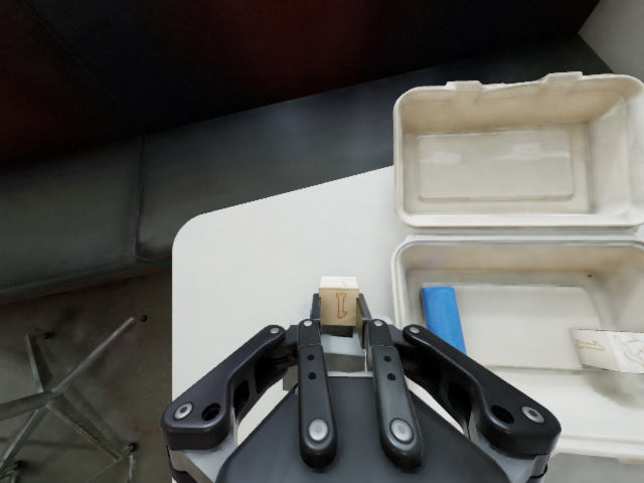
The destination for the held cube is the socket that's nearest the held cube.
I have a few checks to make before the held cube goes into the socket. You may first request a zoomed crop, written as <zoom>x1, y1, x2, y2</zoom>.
<zoom>280, 260, 390, 370</zoom>
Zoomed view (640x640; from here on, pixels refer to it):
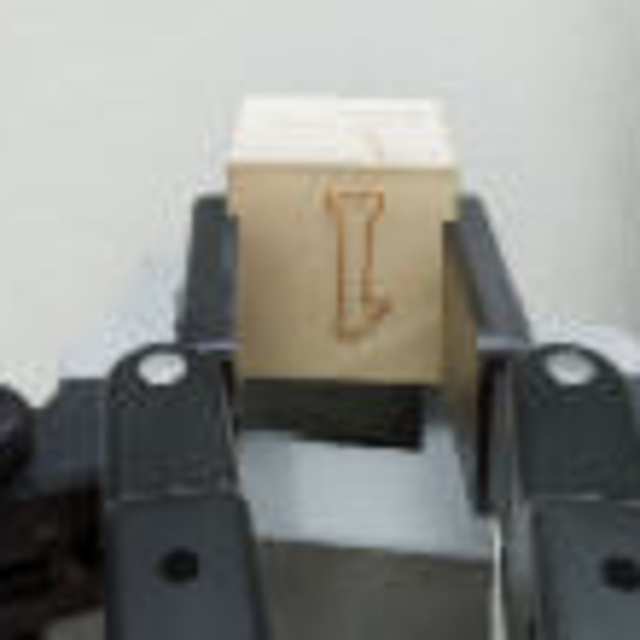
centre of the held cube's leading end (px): (340, 328)
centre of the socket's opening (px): (312, 378)
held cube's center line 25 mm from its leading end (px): (340, 159)
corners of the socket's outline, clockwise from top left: (223, 319), (423, 332), (422, 452), (182, 432)
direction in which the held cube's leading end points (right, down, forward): [0.01, 0.99, 0.11]
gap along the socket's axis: 5.3 mm
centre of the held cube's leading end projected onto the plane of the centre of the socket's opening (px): (340, 362)

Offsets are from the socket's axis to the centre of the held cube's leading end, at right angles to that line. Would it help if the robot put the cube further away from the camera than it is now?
No

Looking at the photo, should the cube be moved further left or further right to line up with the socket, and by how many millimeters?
Further left, 4.0 mm

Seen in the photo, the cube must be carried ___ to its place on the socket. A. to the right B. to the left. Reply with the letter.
B

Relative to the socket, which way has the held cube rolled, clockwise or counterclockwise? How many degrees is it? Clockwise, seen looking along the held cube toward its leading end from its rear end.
counterclockwise, 4 deg

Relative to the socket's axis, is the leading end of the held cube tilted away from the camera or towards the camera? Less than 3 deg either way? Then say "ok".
ok
